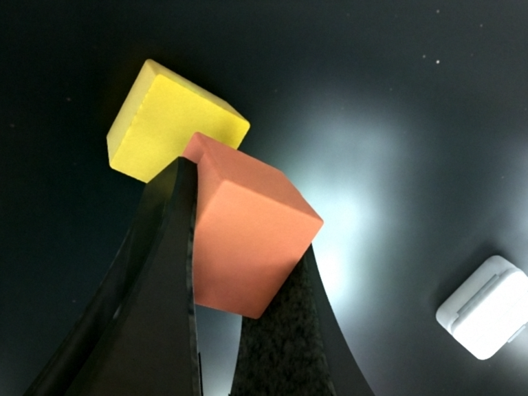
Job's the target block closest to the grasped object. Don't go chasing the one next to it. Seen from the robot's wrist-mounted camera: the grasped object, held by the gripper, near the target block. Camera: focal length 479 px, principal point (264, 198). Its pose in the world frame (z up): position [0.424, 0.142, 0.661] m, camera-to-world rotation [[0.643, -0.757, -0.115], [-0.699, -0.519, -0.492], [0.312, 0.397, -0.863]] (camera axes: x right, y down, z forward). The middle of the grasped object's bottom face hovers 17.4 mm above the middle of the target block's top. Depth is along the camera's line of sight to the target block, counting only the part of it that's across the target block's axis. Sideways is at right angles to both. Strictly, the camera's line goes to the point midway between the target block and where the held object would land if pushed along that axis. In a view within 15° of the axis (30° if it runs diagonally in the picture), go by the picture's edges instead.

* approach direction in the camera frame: [-0.31, -0.40, 0.86]
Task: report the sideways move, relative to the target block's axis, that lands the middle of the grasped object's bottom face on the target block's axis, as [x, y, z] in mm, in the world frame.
[5.4, 13.0, 0.0]
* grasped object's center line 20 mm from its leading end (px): (232, 232)
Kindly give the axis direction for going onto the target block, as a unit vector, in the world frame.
[0.00, 0.00, -1.00]
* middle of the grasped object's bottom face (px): (213, 198)
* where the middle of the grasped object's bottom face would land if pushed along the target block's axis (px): (202, 178)
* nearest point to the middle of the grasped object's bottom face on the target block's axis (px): (191, 162)
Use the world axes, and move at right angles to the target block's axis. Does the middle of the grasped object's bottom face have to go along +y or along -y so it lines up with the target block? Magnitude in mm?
13.0 mm +y
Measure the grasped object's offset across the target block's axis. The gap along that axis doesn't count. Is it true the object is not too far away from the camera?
No
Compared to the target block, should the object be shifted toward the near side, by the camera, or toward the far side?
Toward the near side, 14.1 mm.
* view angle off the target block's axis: 20 degrees
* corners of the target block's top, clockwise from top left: (157, 70), (252, 123), (203, 208), (107, 166)
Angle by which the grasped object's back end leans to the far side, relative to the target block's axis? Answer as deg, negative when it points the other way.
6
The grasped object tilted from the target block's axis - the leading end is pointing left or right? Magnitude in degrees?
0 degrees
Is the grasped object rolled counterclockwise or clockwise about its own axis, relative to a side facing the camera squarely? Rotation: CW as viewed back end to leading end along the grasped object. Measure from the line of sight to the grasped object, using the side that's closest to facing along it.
counterclockwise
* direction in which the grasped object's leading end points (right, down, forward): [-0.35, -0.47, 0.81]
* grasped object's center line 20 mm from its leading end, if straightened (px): (229, 227)
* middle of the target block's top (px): (182, 144)
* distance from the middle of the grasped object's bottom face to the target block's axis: 14.1 mm
